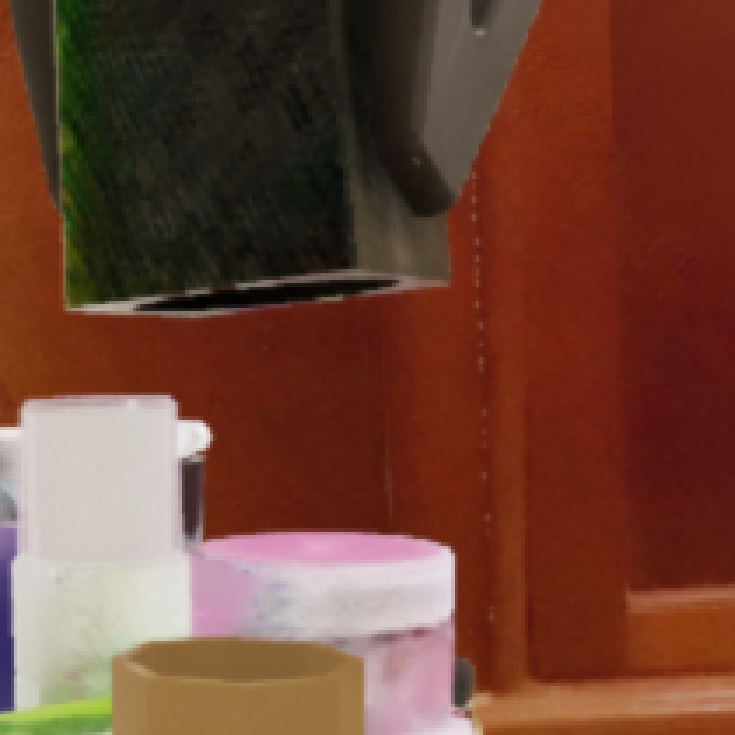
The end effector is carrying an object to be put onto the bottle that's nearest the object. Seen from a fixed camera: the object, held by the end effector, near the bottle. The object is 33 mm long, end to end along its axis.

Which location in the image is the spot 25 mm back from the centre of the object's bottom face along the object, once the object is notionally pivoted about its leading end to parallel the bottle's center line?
(263, 28)
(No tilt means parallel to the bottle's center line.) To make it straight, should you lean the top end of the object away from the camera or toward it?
toward
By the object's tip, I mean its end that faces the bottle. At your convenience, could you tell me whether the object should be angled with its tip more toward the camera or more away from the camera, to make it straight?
Away
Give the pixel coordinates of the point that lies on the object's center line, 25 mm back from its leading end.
(247, 32)
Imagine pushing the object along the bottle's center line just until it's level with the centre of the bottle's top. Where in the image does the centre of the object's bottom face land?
(262, 644)
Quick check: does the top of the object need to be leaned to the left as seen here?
No.
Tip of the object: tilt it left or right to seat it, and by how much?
Left by 3°
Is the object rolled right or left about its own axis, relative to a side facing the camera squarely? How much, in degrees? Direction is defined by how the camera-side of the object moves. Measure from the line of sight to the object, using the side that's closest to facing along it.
left, 22 degrees
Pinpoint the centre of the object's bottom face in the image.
(262, 296)
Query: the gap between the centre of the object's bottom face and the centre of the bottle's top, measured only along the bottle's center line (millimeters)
34.3 mm
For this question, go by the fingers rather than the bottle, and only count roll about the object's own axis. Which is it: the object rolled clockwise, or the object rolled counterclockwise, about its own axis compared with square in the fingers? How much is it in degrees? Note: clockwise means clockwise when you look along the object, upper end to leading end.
clockwise, 2 degrees
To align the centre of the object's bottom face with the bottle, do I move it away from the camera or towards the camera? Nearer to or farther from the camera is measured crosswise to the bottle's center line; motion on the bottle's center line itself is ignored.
towards
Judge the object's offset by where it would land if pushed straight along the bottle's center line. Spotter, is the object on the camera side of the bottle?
No
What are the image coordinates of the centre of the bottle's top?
(235, 658)
